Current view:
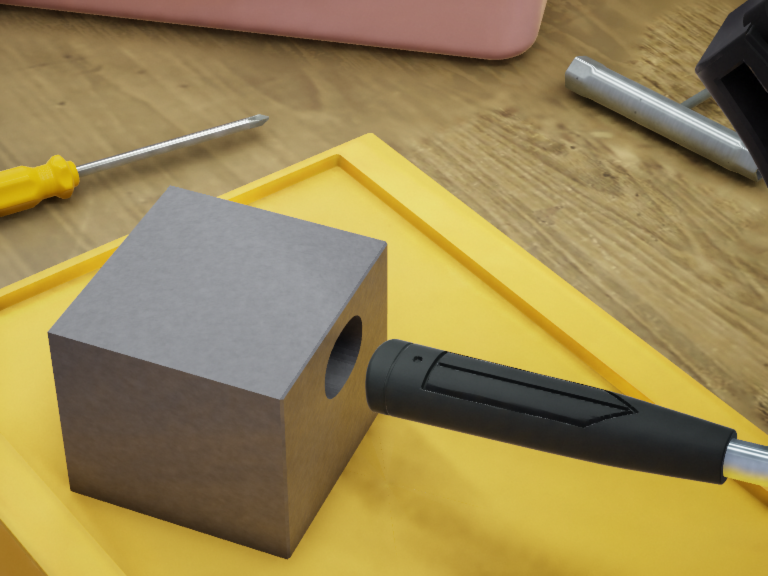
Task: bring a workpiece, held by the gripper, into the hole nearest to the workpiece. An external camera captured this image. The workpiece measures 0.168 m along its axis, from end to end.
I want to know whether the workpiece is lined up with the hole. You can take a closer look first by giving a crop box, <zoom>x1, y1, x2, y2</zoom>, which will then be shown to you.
<zoom>320, 200, 670, 550</zoom>
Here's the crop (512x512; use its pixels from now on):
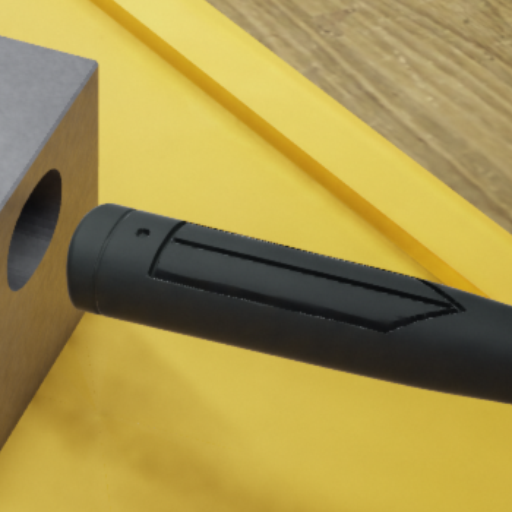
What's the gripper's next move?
Swing the workpiece's tail end 6° to the far side, pivoting on its leading end. Move the workpiece 1.5 mm toward the top of the picture. Then push it straight in.
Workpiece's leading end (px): (82, 253)
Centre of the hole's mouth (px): (34, 229)
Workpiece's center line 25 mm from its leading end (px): (230, 289)
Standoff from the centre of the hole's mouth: 8.7 mm
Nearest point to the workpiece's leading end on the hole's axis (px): (86, 244)
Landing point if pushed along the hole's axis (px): (31, 238)
